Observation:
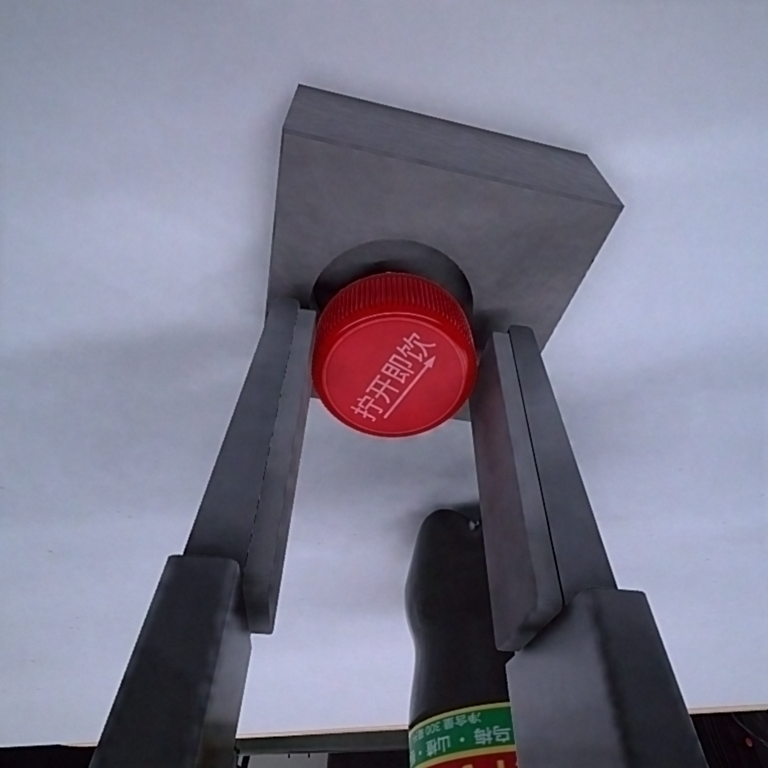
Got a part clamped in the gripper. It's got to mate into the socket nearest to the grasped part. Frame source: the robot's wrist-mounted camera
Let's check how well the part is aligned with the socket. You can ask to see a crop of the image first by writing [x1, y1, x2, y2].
[180, 80, 520, 420]
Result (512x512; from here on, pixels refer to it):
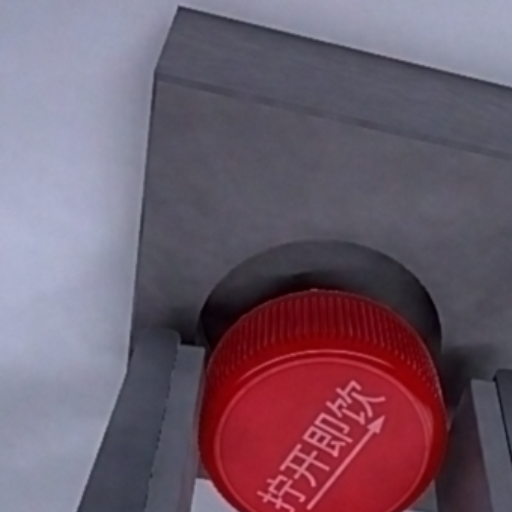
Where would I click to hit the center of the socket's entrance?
(318, 350)
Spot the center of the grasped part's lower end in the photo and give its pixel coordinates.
(319, 396)
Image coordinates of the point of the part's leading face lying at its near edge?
(316, 288)
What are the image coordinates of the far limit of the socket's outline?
(321, 440)
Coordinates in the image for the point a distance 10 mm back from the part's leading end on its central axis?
(322, 439)
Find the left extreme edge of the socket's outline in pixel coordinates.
(196, 354)
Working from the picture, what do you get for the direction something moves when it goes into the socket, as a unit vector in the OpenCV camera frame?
[-0.01, -0.69, 0.72]
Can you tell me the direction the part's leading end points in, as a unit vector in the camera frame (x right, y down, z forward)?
[-0.01, -0.58, 0.81]
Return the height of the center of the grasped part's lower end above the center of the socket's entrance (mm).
4
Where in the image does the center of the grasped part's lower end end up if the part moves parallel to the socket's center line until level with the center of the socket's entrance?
(319, 377)
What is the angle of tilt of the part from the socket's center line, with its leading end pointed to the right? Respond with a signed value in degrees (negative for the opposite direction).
-1
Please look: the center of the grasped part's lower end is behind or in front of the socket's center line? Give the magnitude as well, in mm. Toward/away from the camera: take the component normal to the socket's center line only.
4 mm behind
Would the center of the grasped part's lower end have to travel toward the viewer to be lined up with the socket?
Yes
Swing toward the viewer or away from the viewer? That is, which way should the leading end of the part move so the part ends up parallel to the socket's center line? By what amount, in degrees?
8° toward
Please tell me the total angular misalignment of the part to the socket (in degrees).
8
